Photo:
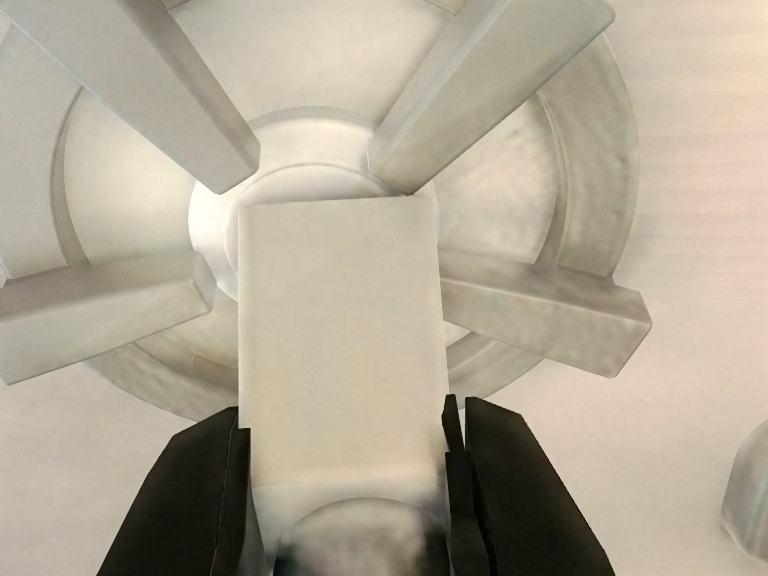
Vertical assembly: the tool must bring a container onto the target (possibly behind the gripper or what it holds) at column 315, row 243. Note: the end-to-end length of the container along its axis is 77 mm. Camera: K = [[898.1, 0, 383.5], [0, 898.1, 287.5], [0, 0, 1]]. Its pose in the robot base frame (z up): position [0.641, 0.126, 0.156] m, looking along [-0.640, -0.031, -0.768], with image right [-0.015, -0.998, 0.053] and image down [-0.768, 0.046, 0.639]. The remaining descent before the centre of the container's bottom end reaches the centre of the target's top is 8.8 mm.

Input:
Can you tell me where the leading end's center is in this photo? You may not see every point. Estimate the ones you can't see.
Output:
[340, 270]

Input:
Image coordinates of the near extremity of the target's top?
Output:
[313, 165]

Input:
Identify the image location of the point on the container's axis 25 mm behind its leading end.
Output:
[344, 370]

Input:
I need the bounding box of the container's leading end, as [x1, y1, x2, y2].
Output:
[236, 192, 433, 337]

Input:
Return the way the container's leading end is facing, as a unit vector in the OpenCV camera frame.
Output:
[-0.07, -0.69, 0.72]

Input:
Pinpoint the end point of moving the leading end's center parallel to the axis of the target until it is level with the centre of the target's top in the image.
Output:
[339, 242]

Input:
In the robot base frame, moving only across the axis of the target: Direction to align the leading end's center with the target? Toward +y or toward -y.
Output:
+y

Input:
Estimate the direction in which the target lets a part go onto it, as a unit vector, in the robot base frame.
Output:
[0.00, 0.00, -1.00]

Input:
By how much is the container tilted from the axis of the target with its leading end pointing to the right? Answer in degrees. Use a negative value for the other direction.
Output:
-0.8

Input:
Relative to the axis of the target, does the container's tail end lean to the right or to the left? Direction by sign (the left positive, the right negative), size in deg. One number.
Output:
-0.8

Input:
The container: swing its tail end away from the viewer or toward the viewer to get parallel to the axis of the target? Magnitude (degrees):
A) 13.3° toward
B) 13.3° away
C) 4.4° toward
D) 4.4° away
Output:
C

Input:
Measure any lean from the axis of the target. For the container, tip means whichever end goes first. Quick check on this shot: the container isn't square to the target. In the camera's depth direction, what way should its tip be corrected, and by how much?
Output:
Away from the camera, 4.4°

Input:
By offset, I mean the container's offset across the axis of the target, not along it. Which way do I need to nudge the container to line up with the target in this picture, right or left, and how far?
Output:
Left, 5 mm

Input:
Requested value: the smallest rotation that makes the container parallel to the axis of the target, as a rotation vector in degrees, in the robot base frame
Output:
[-1, 4, 0]

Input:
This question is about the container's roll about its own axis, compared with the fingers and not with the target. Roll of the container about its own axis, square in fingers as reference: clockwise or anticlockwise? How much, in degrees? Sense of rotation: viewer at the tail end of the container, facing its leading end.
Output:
0.6° clockwise

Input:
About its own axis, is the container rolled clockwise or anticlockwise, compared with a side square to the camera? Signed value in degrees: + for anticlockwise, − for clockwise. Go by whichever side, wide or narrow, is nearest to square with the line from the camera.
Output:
1.1

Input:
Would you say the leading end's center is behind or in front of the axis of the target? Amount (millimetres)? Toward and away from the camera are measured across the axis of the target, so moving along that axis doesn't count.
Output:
0 mm

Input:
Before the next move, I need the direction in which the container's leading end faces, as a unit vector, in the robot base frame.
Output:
[0.08, 0.01, -1.00]
